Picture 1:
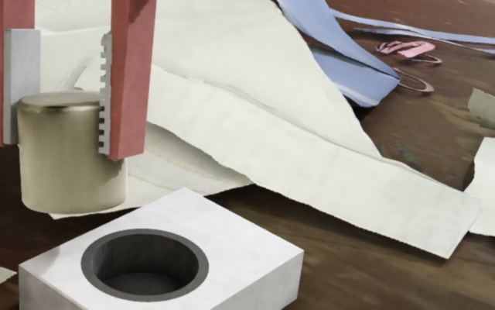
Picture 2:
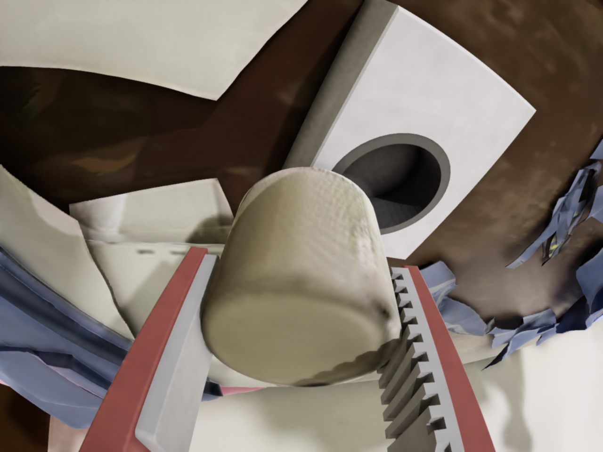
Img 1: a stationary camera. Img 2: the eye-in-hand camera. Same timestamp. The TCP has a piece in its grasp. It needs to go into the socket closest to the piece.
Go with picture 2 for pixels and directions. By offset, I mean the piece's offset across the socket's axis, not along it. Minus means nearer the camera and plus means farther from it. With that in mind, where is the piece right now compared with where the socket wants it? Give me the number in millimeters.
-13.8 mm

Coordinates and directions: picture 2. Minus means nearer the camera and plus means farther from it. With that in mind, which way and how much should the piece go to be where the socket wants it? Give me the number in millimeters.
+13.8 mm

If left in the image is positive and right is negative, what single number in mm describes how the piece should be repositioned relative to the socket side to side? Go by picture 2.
-27.1 mm

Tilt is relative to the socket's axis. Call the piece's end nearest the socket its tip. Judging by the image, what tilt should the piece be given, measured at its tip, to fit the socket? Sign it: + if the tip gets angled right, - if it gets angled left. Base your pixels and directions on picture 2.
-5°

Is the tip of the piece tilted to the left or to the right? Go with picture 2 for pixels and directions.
The tip is tilted to the right.

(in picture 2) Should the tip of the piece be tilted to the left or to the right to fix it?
The tip should be tilted to the left.

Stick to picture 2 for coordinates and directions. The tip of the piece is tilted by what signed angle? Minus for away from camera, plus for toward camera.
-14°
